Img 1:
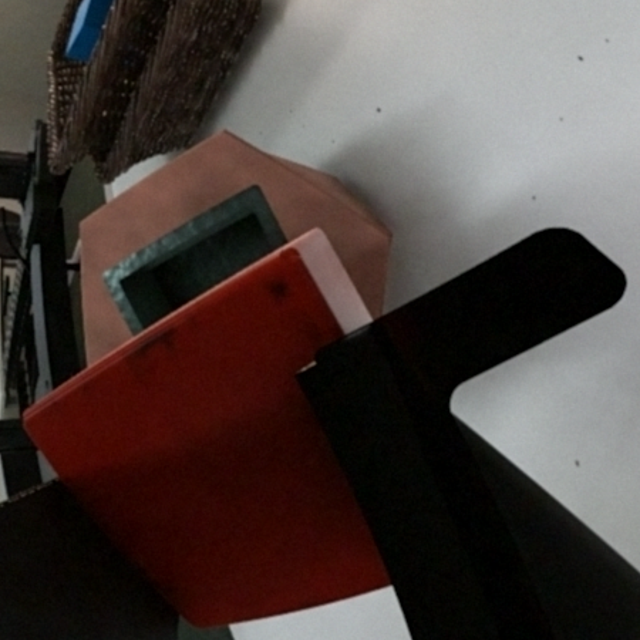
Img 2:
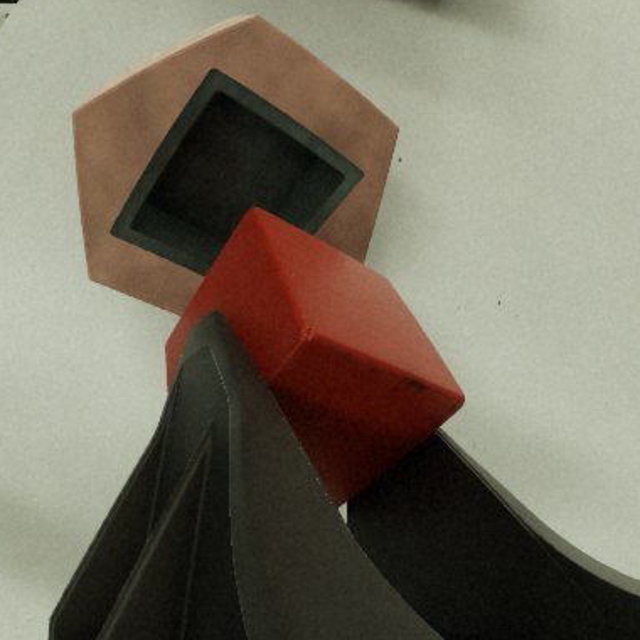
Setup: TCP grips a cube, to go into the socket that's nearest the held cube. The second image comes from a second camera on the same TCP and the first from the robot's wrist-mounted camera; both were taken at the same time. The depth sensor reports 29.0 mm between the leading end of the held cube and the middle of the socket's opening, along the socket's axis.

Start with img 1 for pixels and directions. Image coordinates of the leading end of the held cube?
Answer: (280, 371)

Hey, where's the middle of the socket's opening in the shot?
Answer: (217, 317)

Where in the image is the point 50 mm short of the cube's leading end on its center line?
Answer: (226, 506)

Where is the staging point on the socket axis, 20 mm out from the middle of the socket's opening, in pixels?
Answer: (196, 336)

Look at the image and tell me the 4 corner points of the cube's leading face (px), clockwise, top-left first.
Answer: (145, 329), (319, 225), (420, 411), (249, 484)

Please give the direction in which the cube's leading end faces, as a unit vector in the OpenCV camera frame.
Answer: [0.16, -0.26, 0.95]

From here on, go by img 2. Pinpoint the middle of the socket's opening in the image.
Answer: (238, 198)

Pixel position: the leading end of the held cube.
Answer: (277, 309)

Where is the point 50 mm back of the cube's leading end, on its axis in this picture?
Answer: (326, 449)

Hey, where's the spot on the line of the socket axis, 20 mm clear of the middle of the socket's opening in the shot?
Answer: (250, 225)

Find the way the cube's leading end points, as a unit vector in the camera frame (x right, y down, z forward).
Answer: [-0.18, -0.70, 0.69]

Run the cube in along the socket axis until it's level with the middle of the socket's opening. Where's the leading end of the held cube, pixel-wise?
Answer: (258, 259)

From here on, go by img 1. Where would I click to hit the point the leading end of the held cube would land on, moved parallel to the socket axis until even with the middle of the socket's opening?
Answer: (294, 336)

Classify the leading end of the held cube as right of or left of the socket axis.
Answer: right

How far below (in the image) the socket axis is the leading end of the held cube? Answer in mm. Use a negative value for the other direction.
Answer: 5

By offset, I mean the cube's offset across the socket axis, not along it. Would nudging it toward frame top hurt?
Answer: No

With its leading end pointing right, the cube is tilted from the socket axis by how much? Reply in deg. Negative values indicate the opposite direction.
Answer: 0

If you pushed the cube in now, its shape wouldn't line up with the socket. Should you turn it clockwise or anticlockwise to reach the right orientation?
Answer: Turn it clockwise.

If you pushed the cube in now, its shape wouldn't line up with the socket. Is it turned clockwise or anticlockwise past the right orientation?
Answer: It's turned anticlockwise past it.

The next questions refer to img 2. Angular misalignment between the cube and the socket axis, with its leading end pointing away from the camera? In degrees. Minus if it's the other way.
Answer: 0

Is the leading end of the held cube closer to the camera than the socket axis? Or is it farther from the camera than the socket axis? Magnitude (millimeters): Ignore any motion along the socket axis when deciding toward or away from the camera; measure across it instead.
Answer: farther, 24 mm

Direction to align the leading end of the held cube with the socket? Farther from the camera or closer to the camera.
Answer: closer
